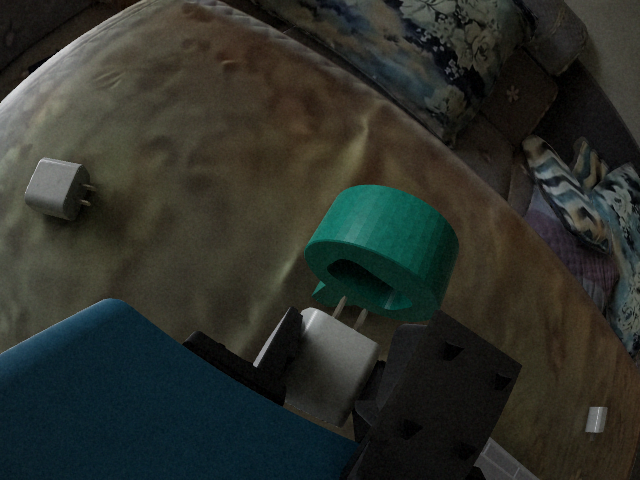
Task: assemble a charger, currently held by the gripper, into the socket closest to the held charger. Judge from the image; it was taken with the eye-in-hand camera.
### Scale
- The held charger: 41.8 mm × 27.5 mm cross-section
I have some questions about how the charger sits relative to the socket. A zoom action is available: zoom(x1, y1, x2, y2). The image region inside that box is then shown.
zoom(210, 210, 460, 460)
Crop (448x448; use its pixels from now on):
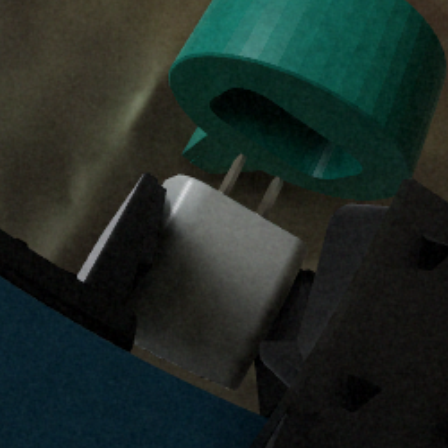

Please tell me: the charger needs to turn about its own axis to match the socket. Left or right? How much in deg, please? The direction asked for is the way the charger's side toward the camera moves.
2° right

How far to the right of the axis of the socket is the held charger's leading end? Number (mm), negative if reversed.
-2

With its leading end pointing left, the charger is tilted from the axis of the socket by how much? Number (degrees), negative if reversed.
0

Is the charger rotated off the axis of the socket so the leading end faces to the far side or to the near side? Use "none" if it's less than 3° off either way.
none

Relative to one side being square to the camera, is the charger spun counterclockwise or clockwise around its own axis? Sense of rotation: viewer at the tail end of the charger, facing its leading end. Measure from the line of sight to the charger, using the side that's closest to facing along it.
Clockwise

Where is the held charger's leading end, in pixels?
(261, 166)

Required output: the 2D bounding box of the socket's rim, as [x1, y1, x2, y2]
[209, 88, 361, 179]

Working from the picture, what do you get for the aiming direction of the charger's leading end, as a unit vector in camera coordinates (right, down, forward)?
[0.47, -0.78, 0.42]

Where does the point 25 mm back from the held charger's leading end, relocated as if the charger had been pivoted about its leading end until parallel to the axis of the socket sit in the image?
(220, 244)

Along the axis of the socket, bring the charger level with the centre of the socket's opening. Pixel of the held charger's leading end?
(280, 129)
